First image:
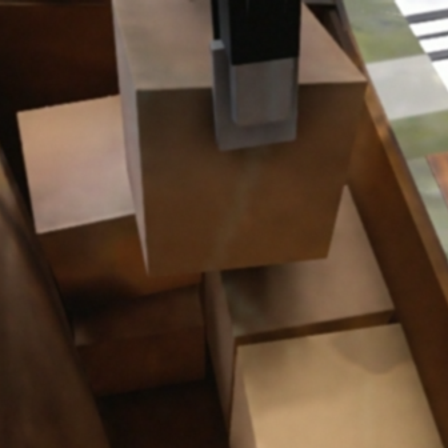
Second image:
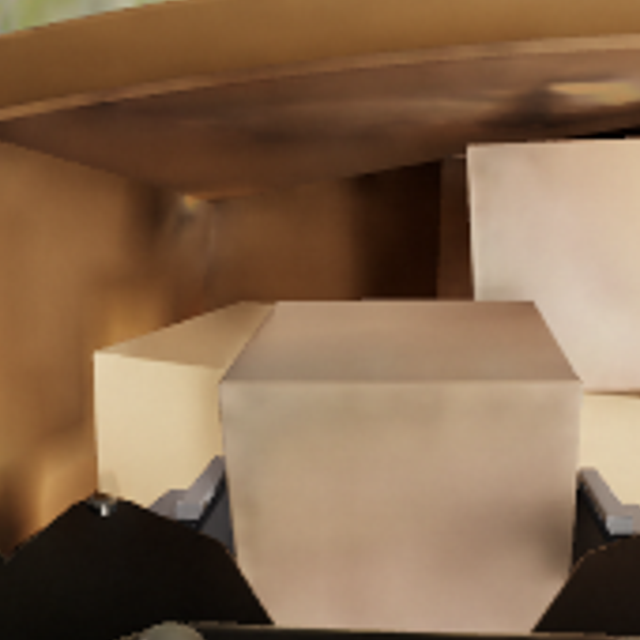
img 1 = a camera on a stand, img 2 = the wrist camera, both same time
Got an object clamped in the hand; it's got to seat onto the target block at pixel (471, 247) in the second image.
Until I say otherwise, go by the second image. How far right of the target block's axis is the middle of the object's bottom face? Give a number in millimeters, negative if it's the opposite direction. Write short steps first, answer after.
Leading end at (407, 418), target block at (471, 247)
Gap along the axis ≈ 65.1 mm
Pushed straight on, it lands at (458, 359)
Its miss has a component of 11.9 px left
Scale that way ≈ 3.28 px/mm
Offset = 11.9 / 3.28 = 3.6 mm
Final answer: -3.6

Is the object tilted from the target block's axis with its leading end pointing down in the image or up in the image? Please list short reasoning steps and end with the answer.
Leading end at (407, 418)
50 mm back along its center line: (410, 527)
If it were straight, that would be at (340, 495)
The difference has a component of 28.6 px down in the image
At about 5.24 px/mm, that's 28.6 / 5.24 = 5.5 mm
Its rear end leans asin(5.5 / 50) = 6° that way, so its leading end points up in the image
Final answer: Up

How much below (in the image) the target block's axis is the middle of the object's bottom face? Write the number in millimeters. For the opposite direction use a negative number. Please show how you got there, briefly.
Leading end at (407, 418), target block at (471, 247)
Gap along the axis ≈ 65.1 mm
Pushed straight on, it lands at (458, 359)
Its miss has a component of 112.5 px down in the image
Scale that way ≈ 3.3 px/mm
Offset = 112.5 / 3.3 = 34.1 mm
Final answer: 34.1

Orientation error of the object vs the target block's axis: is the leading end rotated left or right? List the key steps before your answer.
Leading end at (407, 418)
50 mm back along its center line: (410, 527)
If it were straight, that would be at (340, 495)
The difference has a component of 67.2 px right
At about 5.54 px/mm, that's 67.2 / 5.54 = 12.1 mm
Its rear end leans asin(12.1 / 50) = 14° that way, so its leading end points left
Final answer: Left
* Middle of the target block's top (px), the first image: (138, 316)
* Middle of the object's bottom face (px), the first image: (220, 212)
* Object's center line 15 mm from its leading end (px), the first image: (224, 173)
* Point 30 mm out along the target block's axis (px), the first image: (129, 277)
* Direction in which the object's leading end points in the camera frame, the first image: [-0.08, 0.69, 0.72]
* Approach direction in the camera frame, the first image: [-0.03, 0.48, 0.88]
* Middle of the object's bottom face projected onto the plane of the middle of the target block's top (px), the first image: (219, 308)

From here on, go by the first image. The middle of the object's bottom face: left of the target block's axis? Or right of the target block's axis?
Right
